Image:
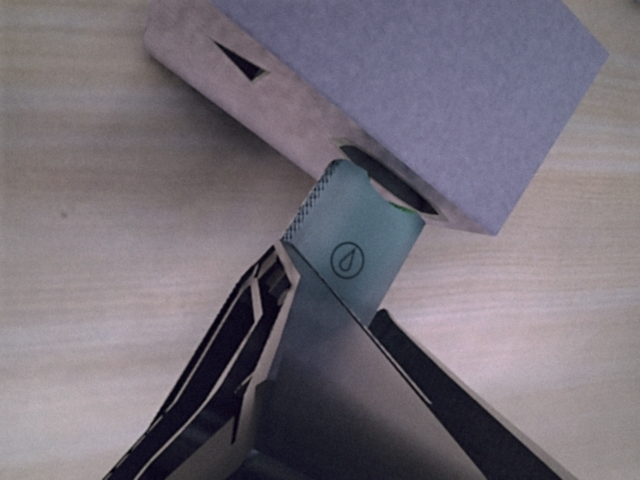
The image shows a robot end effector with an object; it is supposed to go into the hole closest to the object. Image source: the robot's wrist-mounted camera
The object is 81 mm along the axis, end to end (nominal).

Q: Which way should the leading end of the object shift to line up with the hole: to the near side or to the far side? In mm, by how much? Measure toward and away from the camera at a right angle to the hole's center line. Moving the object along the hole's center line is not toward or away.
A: far side, 1.6 mm

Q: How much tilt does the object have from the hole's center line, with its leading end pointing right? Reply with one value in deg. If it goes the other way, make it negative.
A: -2

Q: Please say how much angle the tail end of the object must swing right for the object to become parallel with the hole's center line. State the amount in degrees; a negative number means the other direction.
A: -2

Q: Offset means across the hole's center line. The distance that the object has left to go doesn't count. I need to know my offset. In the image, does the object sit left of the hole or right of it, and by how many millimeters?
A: Left of it, 0.6 mm

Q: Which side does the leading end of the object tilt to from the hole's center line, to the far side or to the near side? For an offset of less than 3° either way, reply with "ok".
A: far side

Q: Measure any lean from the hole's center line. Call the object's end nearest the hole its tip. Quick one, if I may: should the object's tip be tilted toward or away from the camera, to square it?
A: Toward
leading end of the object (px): (378, 192)
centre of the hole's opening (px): (389, 181)
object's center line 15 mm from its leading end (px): (342, 252)
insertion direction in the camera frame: [0.55, -0.83, 0.09]
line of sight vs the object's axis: 72°
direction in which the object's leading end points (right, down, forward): [0.52, -0.84, 0.18]
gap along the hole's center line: 3.8 mm
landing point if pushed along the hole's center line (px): (387, 178)
